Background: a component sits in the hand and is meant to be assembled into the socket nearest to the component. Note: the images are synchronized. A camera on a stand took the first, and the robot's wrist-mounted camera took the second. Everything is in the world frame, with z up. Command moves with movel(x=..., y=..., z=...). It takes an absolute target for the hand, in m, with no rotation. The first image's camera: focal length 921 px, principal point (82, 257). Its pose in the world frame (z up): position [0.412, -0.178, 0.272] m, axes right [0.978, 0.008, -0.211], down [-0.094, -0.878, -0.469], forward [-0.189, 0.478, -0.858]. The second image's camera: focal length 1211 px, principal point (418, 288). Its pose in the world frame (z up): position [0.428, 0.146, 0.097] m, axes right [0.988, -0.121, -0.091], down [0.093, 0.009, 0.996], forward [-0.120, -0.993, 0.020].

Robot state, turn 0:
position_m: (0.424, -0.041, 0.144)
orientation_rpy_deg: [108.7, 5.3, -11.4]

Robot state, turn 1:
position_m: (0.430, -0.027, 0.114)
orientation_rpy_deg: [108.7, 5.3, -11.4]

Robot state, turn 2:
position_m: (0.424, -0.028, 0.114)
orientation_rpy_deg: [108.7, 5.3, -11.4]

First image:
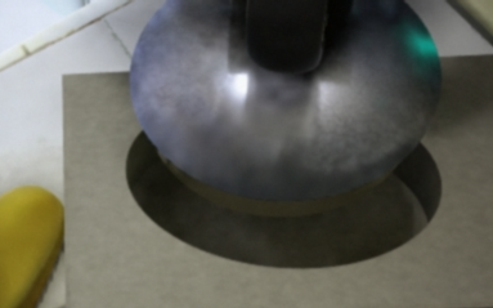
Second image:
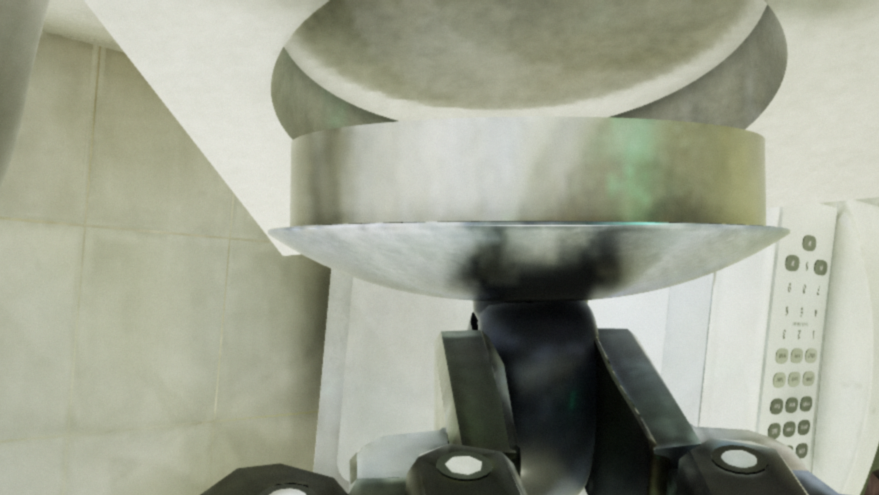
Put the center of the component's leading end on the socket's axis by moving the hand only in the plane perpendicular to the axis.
movel(x=0.425, y=-0.037, z=0.117)
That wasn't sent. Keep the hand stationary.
movel(x=0.424, y=-0.028, z=0.114)
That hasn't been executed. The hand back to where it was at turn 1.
movel(x=0.430, y=-0.027, z=0.114)
